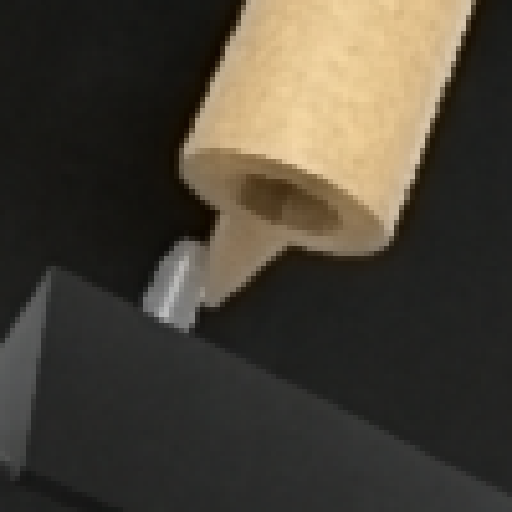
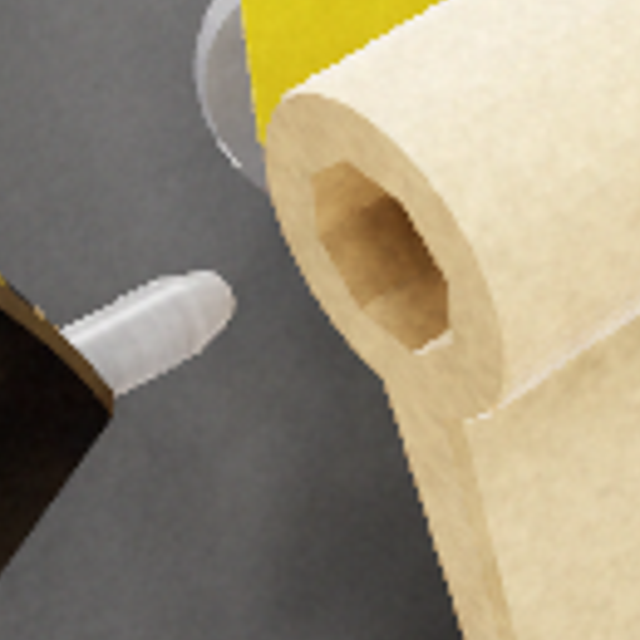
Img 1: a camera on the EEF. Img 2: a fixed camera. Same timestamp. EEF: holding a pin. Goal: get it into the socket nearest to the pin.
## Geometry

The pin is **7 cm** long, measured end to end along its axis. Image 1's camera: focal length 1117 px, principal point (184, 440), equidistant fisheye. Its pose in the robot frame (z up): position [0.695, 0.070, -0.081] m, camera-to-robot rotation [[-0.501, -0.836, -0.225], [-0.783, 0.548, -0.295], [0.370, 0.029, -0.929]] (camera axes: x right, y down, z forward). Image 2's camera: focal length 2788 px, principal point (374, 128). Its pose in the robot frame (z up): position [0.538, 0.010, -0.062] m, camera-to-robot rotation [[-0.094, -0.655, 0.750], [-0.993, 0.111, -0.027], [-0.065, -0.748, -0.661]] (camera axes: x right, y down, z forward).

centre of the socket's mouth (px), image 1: (283, 204)
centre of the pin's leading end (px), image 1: (194, 245)
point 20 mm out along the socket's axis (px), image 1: (224, 353)
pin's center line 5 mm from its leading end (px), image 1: (180, 282)
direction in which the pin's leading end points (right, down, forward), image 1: [0.35, -0.92, 0.19]
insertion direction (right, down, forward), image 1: [0.36, -0.92, 0.12]
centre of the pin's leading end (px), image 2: (221, 293)
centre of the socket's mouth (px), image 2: (380, 258)
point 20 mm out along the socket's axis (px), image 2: (158, 398)
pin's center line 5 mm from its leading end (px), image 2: (165, 322)
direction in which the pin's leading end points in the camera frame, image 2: [0.78, -0.40, 0.48]
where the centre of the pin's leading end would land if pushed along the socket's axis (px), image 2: (317, 234)
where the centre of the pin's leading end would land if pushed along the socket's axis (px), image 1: (221, 180)
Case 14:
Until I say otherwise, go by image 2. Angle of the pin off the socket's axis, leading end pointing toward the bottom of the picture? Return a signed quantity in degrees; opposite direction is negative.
+3.5
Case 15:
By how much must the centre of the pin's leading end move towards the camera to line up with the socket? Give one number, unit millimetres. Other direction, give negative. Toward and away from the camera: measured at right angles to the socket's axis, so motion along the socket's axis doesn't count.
+7.1
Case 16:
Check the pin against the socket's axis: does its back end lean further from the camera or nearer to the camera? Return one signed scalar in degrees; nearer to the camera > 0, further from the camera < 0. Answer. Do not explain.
+2.4
